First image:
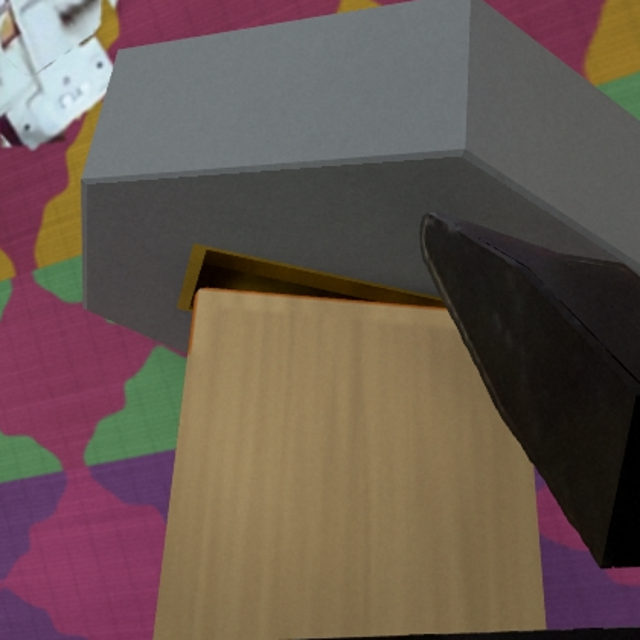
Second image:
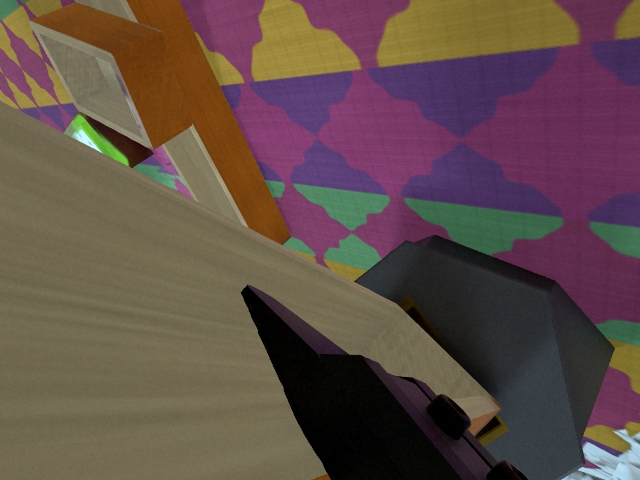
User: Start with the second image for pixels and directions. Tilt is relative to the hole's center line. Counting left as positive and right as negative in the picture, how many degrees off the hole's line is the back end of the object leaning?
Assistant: 3°
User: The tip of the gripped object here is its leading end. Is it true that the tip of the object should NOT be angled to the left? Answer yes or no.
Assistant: no
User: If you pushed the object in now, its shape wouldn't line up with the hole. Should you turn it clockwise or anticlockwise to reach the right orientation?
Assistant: Turn it clockwise.
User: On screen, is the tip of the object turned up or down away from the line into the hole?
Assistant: down
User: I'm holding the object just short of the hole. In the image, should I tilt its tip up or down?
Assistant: Up
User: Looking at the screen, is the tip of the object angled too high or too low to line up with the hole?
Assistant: Too low
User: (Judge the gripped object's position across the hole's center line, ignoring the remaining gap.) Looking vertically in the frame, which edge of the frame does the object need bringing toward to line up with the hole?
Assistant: The bottom edge
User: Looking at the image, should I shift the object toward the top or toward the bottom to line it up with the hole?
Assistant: Shift it toward the bottom of the image.
